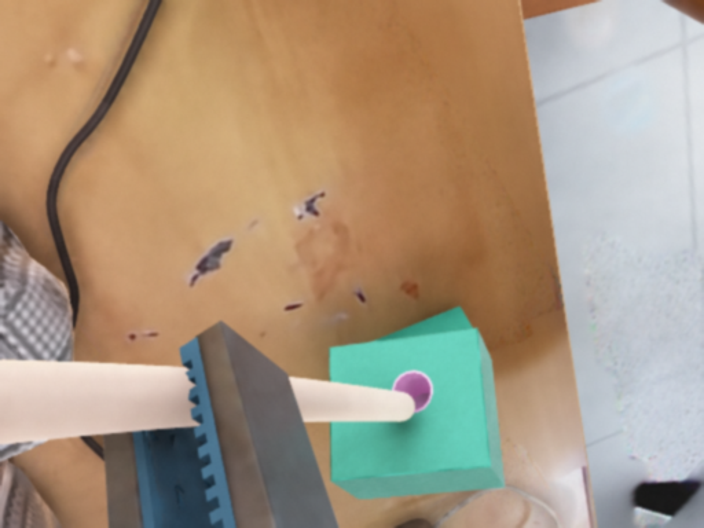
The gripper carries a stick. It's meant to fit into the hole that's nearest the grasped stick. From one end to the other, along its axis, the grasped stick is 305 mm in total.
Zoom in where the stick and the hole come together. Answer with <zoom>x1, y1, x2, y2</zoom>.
<zoom>350, 340, 490, 480</zoom>
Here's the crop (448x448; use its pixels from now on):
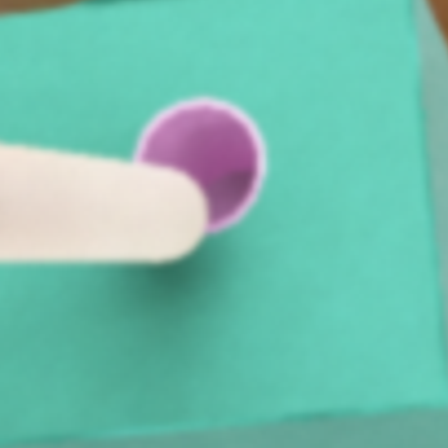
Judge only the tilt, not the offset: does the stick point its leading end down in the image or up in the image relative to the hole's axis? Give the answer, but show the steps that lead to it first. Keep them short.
Leading end at (162, 213)
50 mm back along its center line: (38, 219)
If it were straight, that would be at (40, 74)
The difference has a component of 137.8 px down in the image
At about 9.65 px/mm, that's 137.8 / 9.65 = 14.3 mm
Its back end leans asin(14.3 / 50) = 17° that way, so its leading end points up in the image
=> up
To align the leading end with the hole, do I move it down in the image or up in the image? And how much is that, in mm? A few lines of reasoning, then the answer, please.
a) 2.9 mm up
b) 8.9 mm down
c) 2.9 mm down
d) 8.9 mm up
Leading end at (162, 213), hole at (198, 166)
Gap along the axis ≈ 11.0 mm
Pushed straight in, it lands at (184, 239)
Its miss has a component of 71.7 px down in the image
Scale that way ≈ 8.04 px/mm
Offset = 71.7 / 8.04 = 8.9 mm
=> d
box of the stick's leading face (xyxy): [116, 166, 208, 261]
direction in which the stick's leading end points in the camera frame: [0.30, 0.15, 0.94]
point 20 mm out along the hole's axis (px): (157, 115)
